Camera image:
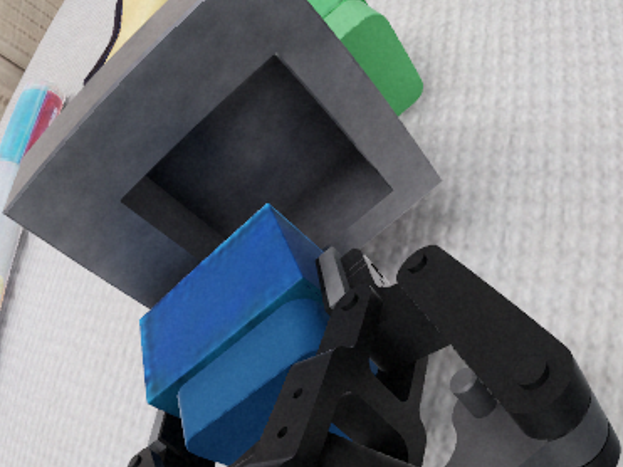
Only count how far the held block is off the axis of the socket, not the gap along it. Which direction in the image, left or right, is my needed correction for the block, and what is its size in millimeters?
Right, 16 mm

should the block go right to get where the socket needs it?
yes

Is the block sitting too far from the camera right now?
Yes

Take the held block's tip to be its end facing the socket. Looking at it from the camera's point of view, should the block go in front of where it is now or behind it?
front

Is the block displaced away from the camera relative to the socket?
Yes
